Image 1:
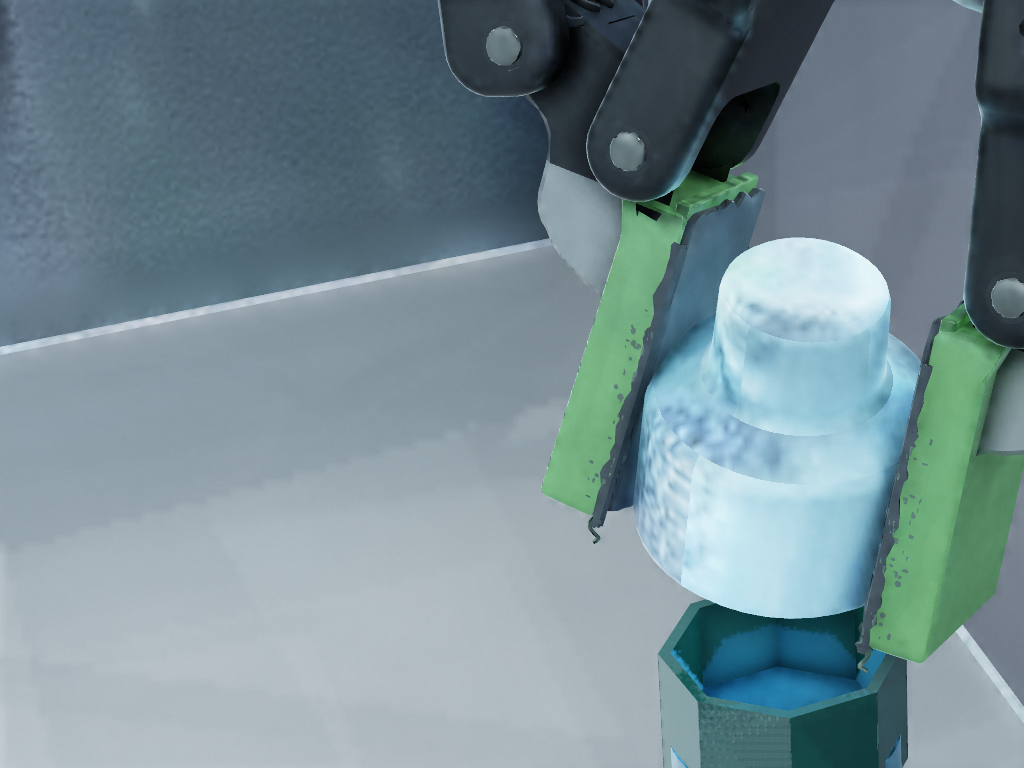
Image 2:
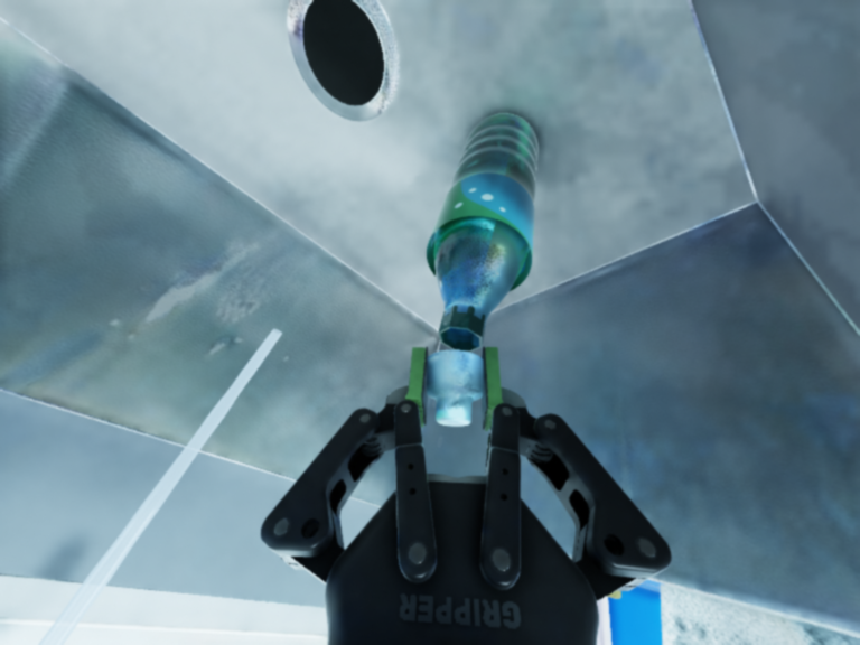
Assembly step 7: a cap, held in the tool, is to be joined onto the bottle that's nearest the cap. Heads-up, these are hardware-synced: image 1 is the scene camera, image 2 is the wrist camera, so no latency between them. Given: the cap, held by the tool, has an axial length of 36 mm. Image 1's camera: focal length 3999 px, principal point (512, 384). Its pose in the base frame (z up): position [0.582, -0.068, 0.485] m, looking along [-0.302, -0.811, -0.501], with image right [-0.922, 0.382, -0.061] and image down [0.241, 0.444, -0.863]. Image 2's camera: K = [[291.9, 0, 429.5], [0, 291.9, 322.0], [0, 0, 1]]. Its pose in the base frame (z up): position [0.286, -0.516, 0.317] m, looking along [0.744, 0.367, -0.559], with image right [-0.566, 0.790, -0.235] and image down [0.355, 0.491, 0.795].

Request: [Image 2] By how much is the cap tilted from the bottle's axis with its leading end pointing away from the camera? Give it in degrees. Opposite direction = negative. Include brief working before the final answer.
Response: If it were straight, the cap would be seen about 62° from end-on
It's seen about 68° from end-on
Its rear end leans 68 - 62 = 6° away from the camera, so its leading end points toward the camera
=> -6
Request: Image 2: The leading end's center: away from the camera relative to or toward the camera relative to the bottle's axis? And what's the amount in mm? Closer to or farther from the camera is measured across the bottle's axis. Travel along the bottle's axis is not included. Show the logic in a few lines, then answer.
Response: Image 2: leading end at (454, 361), bottle at (460, 340)
Image 1: leading end at (780, 523), bottle at (781, 647)
Let g be the gap along the axis, d the offset away from image 2's camera, and s the offset to the right in image 2
s ≈ -0.5 mm
In image 2 it looks 13.0 mm out along the axis: 0.85 g + 0.53 d = 13.0
In image 1 it looks 14.4 mm out along the axis: 0.83 g - 0.48 d - 0.29 s = 14.4
Solving: g = 16.3 mm, d = -1.6 mm
=> toward, 1.6 mm
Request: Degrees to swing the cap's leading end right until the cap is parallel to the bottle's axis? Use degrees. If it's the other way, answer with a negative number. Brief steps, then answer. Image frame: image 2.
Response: Leading end at (454, 361)
30 mm back along its center line: (453, 412)
If it were straight, that would be at (444, 409)
The difference has a component of 9.7 px right
At about 1.85 px/mm, that's 9.7 / 1.85 = 5.2 mm
Its rear end leans asin(5.2 / 30) = 10° that way, so its leading end points left
=> 10
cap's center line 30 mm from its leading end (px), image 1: (802, 324)
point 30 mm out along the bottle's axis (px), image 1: (774, 430)
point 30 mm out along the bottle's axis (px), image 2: (450, 383)
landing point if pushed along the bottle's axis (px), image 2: (459, 338)
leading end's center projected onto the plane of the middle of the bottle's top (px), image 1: (784, 639)
